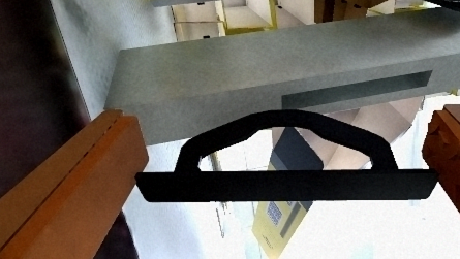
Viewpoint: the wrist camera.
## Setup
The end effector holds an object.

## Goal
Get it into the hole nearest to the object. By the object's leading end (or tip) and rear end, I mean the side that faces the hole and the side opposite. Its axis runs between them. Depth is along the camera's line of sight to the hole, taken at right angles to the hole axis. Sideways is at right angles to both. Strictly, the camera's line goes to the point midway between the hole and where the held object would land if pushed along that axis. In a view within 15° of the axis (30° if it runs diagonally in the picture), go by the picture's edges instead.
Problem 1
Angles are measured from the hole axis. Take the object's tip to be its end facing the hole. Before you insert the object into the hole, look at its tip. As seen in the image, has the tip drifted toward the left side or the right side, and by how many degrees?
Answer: The right side, 12 degrees
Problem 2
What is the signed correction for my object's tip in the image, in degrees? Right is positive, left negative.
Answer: -12°
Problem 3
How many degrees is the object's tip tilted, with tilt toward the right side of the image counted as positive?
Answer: 12°
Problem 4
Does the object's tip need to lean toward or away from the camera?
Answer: It needs to lean toward the camera.
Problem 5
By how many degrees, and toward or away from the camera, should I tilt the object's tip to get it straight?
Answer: 7 degrees, toward the camera.
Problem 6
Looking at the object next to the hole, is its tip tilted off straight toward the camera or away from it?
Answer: Its tip is tilted off away from the camera.
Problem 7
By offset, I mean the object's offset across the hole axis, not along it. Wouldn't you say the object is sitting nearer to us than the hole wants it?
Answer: Yes
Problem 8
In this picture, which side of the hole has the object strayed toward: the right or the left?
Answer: It has strayed toward the left.
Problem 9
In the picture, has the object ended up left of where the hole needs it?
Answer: Yes
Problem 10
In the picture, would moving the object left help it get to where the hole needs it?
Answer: No
